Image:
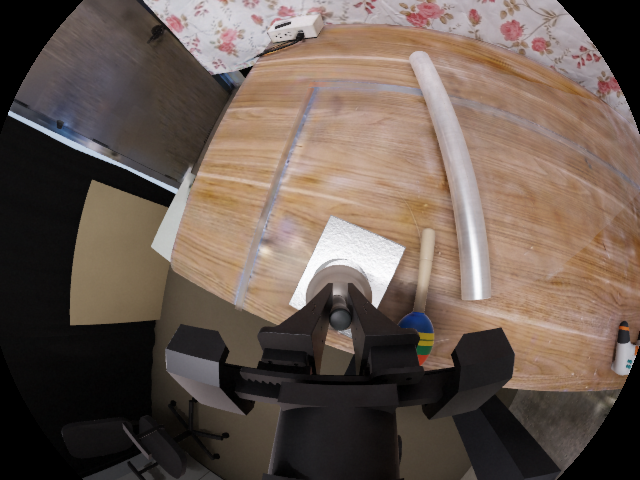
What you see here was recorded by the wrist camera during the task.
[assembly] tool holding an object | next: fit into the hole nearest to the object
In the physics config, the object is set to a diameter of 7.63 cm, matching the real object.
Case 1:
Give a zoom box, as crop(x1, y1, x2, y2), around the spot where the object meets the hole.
crop(220, 200, 380, 360)
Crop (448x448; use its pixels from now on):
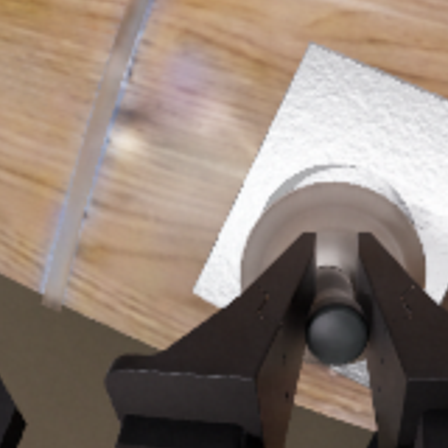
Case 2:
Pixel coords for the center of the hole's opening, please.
(333, 246)
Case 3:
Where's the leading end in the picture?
(332, 274)
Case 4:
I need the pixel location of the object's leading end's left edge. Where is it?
(239, 274)
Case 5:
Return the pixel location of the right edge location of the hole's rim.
(418, 245)
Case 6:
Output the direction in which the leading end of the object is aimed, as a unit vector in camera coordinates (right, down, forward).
[0.08, 0.15, 0.99]
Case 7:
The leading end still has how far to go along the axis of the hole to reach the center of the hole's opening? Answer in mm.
Unclear when looking along the axis: roughly 23 to 54 mm. A side view would settle it.
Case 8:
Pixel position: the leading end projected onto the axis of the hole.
(318, 249)
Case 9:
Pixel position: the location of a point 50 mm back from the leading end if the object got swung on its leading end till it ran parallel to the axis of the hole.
(303, 286)
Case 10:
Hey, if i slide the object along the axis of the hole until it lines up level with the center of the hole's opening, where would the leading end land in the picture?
(346, 268)
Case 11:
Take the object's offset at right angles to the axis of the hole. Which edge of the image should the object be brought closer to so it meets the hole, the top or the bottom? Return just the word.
top
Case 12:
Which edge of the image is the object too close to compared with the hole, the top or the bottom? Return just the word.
bottom
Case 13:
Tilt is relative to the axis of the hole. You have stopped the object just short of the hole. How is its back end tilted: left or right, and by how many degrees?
Right, 12°
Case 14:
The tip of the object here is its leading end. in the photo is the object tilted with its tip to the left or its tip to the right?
left
